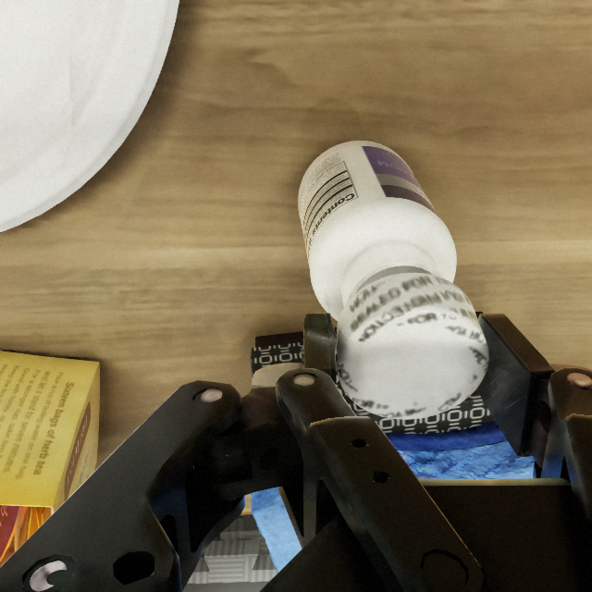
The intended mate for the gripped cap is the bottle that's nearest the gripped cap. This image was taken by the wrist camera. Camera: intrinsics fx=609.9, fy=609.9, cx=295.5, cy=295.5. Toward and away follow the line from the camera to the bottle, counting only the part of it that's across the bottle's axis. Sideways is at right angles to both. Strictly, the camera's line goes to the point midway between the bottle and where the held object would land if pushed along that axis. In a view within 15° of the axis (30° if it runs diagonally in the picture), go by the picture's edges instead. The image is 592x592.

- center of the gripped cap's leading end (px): (405, 325)
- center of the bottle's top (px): (398, 308)
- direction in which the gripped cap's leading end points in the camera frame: [-0.01, -0.62, 0.79]
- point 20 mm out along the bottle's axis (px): (414, 351)
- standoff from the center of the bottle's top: 8 mm
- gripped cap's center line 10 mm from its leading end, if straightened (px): (413, 348)
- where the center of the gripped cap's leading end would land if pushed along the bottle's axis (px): (399, 309)
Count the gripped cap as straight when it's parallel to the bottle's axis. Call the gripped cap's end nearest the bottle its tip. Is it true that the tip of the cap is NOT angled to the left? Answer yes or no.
yes
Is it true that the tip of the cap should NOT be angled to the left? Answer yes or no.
no
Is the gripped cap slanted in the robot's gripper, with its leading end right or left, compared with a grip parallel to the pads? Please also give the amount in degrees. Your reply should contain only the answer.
0°
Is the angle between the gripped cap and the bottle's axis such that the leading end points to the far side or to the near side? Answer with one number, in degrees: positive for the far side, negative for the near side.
-4
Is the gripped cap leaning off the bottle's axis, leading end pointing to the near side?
yes
